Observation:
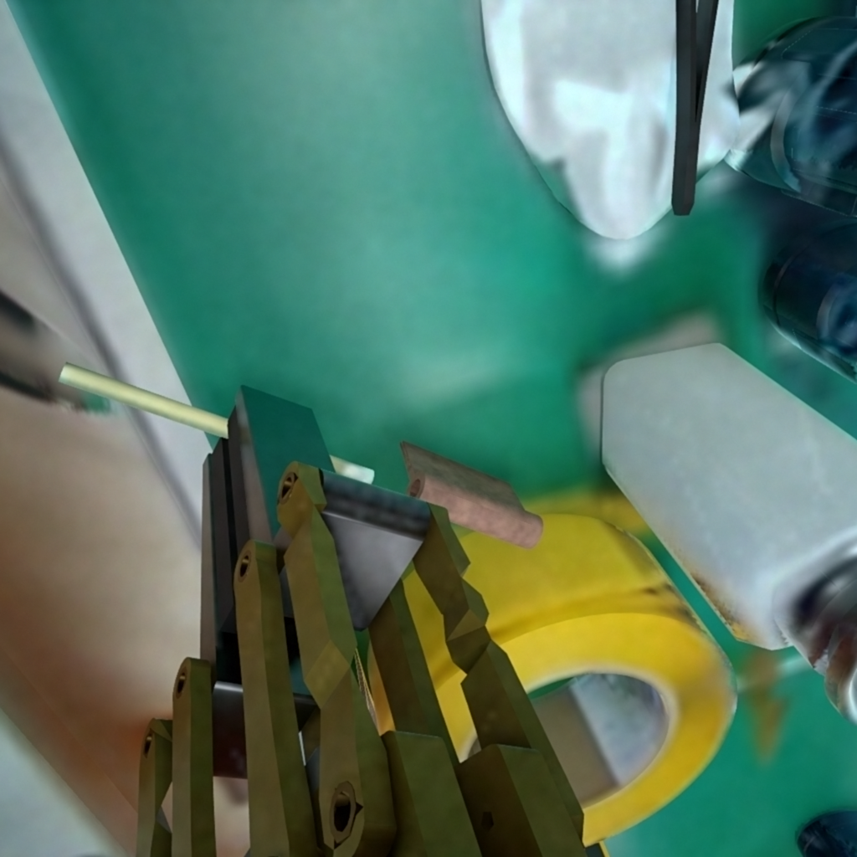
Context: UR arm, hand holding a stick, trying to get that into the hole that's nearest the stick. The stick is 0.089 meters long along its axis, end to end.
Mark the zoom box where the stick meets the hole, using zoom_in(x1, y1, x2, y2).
zoom_in(330, 400, 450, 520)
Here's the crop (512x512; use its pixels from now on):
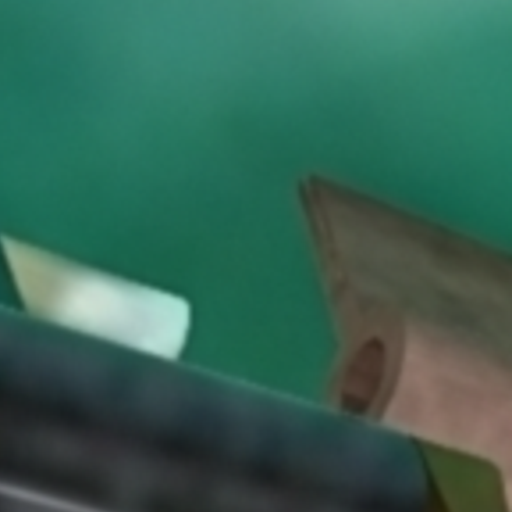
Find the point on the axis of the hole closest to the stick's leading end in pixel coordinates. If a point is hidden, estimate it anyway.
[193, 314]
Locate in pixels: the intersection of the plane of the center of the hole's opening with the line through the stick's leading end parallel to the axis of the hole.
[339, 398]
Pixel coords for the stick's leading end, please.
[171, 336]
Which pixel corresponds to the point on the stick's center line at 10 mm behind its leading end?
[45, 291]
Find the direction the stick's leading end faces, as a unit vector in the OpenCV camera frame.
[0.85, 0.33, 0.41]
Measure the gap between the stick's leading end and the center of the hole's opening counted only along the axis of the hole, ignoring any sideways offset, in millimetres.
14.1
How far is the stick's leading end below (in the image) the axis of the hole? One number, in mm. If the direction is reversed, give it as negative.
2.0
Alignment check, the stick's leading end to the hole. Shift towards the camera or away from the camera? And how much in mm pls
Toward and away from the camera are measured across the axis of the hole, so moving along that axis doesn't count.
2.6 mm towards
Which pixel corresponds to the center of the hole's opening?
[363, 378]
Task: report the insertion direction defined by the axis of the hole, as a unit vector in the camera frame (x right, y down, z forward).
[0.84, 0.35, 0.41]
